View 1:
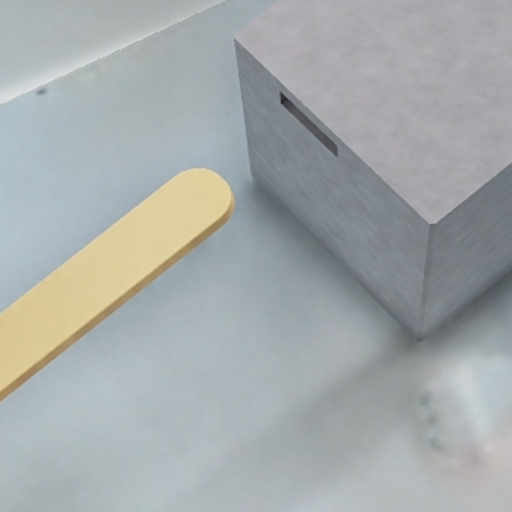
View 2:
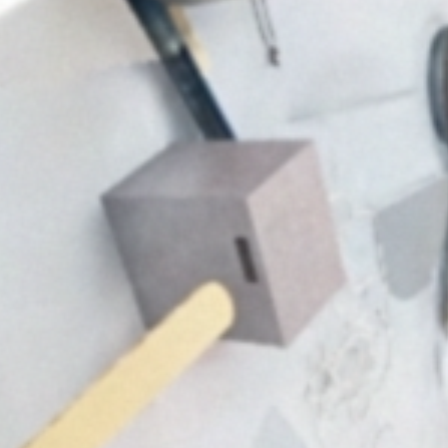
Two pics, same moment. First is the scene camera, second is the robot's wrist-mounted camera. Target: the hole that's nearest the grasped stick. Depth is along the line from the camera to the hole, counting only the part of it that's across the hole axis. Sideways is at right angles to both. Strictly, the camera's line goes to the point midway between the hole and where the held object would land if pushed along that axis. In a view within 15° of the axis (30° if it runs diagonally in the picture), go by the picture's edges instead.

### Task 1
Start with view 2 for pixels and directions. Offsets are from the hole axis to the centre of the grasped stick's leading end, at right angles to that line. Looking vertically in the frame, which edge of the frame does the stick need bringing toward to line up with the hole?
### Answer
The top edge

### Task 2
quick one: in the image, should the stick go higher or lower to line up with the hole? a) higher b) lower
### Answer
a

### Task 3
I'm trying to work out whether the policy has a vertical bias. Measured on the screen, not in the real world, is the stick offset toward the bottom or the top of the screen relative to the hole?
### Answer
Bottom

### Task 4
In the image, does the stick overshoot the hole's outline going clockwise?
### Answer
No.

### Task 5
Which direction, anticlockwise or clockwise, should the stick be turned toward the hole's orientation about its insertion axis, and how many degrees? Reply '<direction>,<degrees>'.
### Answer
clockwise,13.6

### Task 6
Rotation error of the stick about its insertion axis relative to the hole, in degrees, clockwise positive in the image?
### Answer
-13.6

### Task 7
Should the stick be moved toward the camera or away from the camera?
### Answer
away from the camera
